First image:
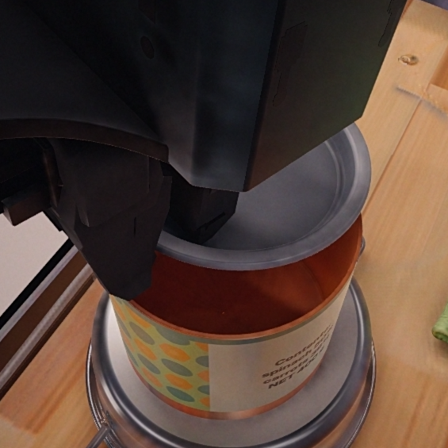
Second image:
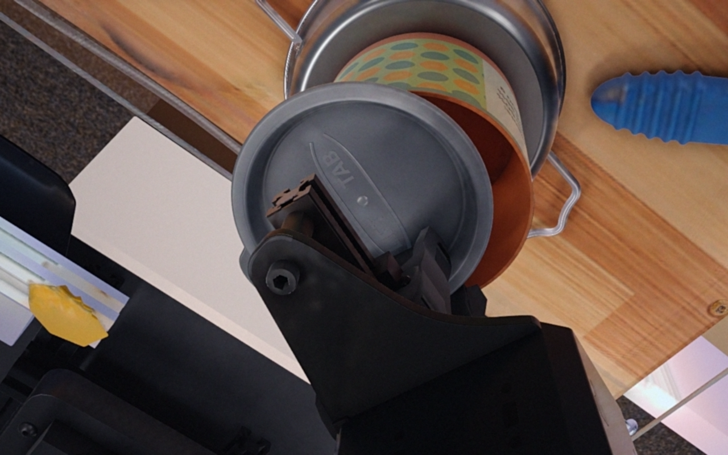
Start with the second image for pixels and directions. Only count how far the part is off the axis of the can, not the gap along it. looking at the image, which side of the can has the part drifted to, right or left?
left
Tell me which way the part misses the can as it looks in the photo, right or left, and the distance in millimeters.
Left, 12.3 millimeters
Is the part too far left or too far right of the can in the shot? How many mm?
Left, 12.3 mm
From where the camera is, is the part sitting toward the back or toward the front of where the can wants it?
front
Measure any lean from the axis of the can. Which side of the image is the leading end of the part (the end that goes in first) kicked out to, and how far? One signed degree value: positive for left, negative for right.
-3°
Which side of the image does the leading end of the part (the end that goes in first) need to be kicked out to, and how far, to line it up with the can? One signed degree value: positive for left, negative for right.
3°
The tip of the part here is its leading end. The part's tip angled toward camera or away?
away
